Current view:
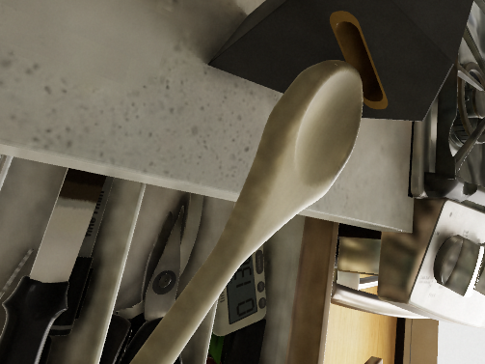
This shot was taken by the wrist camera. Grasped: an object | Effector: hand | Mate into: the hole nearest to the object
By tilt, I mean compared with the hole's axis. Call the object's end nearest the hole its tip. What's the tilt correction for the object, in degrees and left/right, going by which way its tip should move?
6° left
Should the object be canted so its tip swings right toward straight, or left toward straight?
Left
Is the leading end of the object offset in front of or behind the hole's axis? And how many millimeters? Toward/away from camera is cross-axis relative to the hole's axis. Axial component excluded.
In front, 0.1 mm
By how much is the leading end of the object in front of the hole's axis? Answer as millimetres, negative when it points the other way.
0.1
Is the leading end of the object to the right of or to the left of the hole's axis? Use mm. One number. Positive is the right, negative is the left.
0.2
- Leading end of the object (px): (355, 74)
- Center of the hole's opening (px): (360, 64)
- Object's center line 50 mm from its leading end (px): (306, 145)
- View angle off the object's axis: 49 deg
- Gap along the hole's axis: 7.8 mm
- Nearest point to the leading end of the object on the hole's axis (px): (355, 74)
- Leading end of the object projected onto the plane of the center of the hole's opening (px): (360, 64)
